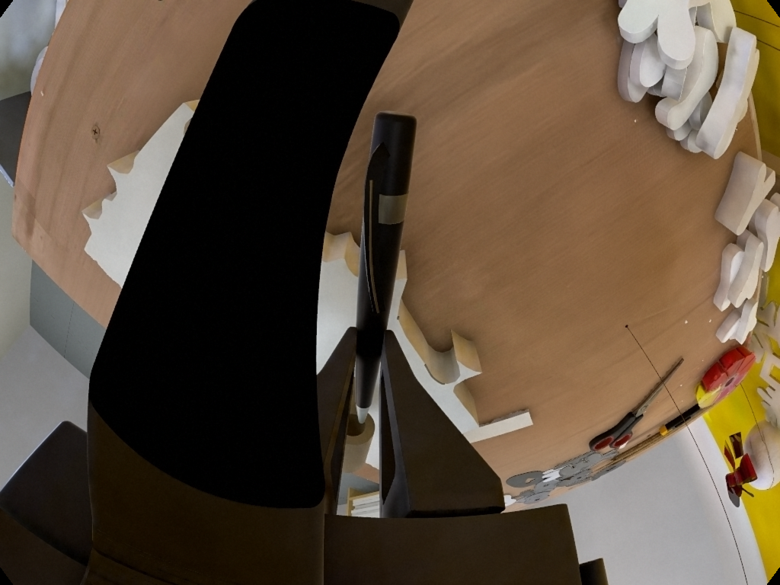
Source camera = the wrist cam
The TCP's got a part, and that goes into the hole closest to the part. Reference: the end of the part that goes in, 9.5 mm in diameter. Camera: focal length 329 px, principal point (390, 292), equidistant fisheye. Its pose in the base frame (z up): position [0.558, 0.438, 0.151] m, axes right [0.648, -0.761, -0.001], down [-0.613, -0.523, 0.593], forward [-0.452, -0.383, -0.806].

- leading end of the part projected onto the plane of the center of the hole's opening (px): (361, 422)
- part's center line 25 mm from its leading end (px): (364, 396)
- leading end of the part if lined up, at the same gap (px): (352, 424)
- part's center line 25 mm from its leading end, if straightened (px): (367, 395)
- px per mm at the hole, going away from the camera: 1.6
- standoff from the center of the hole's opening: 0 mm
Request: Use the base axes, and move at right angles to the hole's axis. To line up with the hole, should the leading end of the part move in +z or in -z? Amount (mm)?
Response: 2 mm +z
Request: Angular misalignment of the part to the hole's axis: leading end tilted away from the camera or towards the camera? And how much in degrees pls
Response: 1° away
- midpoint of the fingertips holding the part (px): (369, 339)
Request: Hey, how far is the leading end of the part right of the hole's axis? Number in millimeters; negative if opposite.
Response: 4
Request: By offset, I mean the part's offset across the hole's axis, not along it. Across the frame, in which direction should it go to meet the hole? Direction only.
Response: left
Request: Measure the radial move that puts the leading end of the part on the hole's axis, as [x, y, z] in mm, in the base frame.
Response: [-2.4, 4.1, 2.2]
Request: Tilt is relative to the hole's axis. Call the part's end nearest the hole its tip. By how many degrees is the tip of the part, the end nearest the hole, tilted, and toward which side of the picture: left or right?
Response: 3° to the right
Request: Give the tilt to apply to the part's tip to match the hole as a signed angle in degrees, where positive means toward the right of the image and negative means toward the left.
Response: -3°
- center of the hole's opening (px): (352, 424)
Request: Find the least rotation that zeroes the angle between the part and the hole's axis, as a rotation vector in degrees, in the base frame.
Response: [0, 1, -4]
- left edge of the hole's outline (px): (339, 422)
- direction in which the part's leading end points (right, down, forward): [-0.11, 0.79, 0.60]
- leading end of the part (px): (361, 421)
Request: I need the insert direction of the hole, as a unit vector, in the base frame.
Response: [-0.86, -0.50, 0.00]
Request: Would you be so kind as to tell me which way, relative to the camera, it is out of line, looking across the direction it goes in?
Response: Away from the camera
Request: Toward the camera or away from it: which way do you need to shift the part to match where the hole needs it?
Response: Toward
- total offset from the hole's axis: 5 mm
